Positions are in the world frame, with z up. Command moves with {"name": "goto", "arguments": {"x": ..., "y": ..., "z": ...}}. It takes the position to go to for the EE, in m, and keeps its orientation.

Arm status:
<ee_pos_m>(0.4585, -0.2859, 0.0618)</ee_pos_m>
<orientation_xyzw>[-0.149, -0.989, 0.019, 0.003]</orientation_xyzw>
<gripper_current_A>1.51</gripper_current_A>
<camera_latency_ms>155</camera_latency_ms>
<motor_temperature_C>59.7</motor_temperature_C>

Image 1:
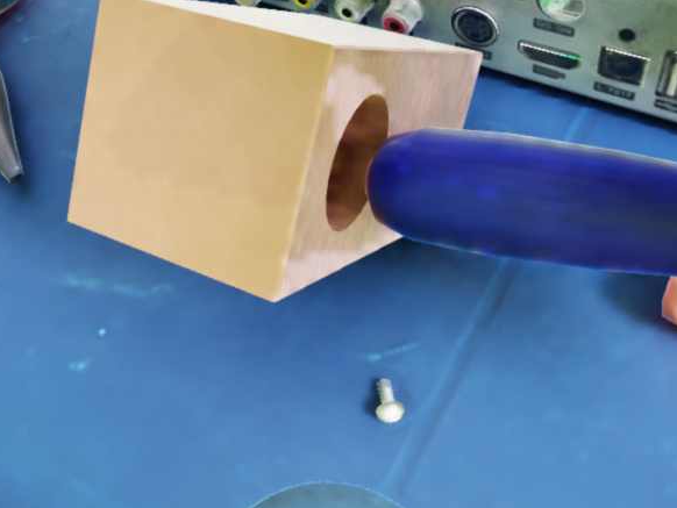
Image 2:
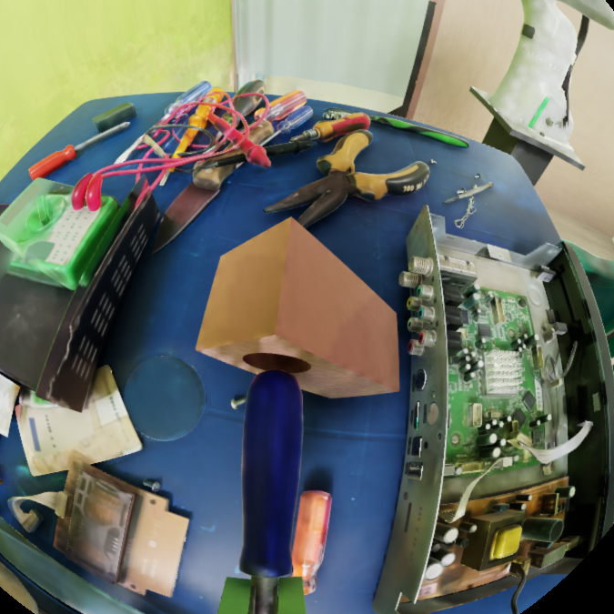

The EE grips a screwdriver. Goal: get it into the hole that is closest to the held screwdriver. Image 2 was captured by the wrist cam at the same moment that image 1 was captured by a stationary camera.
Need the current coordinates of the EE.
(0.4585, -0.2859, 0.0618)
